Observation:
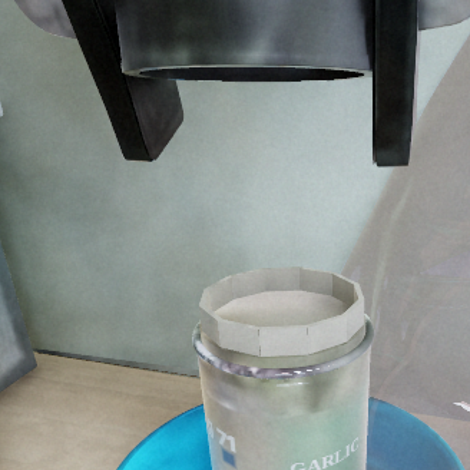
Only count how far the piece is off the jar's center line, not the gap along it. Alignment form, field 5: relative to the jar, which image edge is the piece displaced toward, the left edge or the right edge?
Left edge
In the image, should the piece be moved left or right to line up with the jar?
Right
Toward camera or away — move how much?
14 mm away from the camera.
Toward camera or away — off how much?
14 mm toward the camera.
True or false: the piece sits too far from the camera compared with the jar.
False
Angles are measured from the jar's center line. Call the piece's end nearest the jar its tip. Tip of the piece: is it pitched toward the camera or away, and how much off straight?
Toward, 4°
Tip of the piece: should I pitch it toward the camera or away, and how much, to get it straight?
Away, 4°
